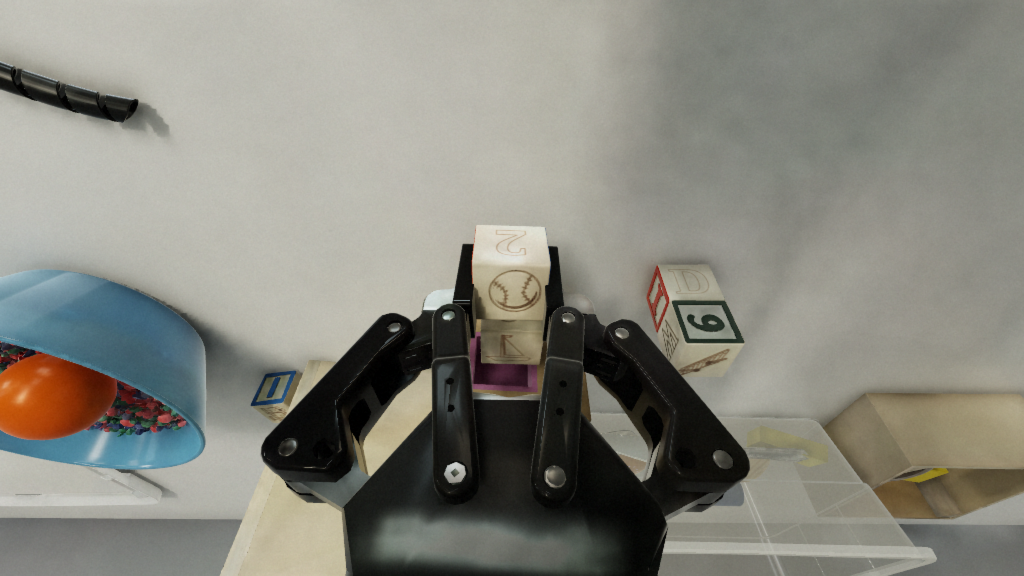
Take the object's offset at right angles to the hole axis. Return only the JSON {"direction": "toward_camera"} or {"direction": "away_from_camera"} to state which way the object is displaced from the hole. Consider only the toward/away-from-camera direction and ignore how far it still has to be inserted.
{"direction": "toward_camera"}
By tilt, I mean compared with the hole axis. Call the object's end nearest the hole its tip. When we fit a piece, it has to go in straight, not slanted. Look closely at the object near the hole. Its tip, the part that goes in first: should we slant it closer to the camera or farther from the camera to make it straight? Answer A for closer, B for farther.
B
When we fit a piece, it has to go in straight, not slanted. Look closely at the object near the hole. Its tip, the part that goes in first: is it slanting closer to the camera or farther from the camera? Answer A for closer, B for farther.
A
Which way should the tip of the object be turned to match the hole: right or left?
Left
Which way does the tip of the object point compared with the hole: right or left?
Right
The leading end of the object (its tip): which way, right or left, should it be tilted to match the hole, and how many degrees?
Left, 3°
